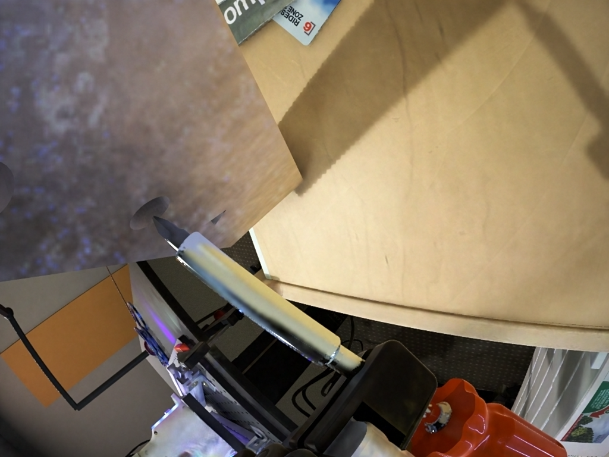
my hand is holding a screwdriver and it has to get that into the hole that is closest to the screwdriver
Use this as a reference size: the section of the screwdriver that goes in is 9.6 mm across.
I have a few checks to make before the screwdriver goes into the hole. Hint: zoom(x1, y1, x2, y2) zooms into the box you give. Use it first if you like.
zoom(80, 190, 240, 350)
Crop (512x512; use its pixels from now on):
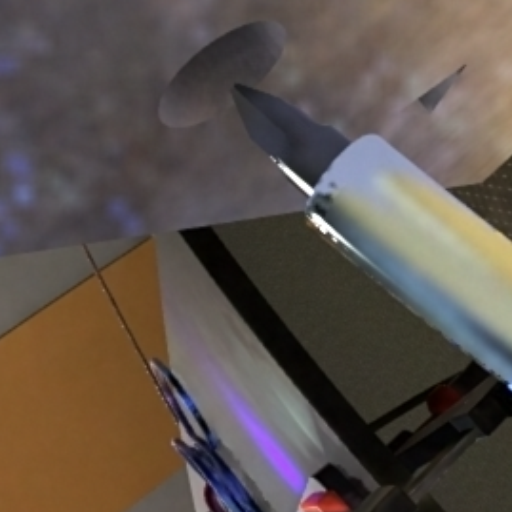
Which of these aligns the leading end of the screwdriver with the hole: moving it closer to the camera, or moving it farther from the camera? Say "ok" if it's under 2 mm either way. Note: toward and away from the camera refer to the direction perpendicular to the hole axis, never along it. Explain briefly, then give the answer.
Leading end at (234, 87), hole at (223, 75)
Gap along the axis ≈ 1.6 mm
Pushed straight in, it lands at (224, 73)
Its miss has a component of 1.3 px closer to the camera
Scale that way ≈ 4.64 px/mm
Offset = 1.3 / 4.64 = 0.3 mm
Answer: ok
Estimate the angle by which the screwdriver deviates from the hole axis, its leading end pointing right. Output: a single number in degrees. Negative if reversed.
-12
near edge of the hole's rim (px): (203, 47)
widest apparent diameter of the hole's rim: 154 px
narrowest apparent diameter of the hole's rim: 63 px
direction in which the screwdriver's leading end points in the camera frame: [-0.80, -0.60, 0.00]
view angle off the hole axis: 66°
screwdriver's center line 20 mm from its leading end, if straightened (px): (370, 269)
